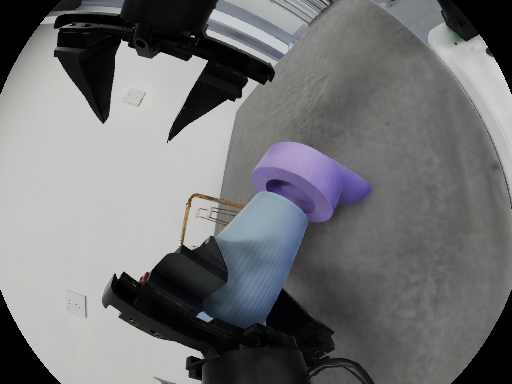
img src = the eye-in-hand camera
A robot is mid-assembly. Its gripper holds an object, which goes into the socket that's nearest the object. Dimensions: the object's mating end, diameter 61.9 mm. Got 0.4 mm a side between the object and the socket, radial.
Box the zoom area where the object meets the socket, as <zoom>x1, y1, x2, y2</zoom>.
<zoom>160, 100, 440, 380</zoom>
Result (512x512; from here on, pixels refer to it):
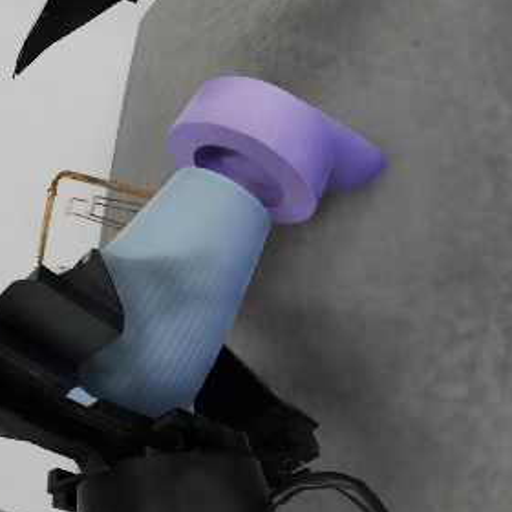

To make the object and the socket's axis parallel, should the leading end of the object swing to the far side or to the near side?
Near side

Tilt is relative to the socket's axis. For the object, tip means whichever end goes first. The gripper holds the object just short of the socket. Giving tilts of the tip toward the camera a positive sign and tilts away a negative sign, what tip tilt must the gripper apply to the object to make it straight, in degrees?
+2°

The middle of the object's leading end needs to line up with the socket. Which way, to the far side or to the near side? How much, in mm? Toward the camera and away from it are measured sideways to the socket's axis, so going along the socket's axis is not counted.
Unclear from this view: probably between 12.0 mm to the far side and 23.0 mm to the far side. A closer look or another angle would help.

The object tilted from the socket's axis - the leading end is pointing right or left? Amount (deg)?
Right, 1 degree

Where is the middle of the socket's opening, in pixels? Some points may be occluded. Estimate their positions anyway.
(237, 178)

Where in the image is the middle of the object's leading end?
(222, 201)

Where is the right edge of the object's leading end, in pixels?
(268, 229)

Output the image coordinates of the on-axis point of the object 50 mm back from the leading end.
(172, 281)

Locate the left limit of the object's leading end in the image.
(177, 174)

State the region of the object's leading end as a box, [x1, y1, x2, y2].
[177, 165, 271, 232]

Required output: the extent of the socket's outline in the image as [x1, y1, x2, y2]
[193, 145, 284, 208]

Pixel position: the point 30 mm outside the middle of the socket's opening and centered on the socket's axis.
(214, 219)

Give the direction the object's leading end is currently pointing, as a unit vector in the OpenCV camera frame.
[0.53, -0.75, 0.39]

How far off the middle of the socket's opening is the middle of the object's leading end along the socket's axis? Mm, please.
25.2 mm

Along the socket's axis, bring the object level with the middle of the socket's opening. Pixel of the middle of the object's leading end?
(243, 164)

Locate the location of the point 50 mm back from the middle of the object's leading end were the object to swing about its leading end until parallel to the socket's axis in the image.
(173, 282)

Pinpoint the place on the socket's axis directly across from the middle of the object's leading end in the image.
(218, 212)
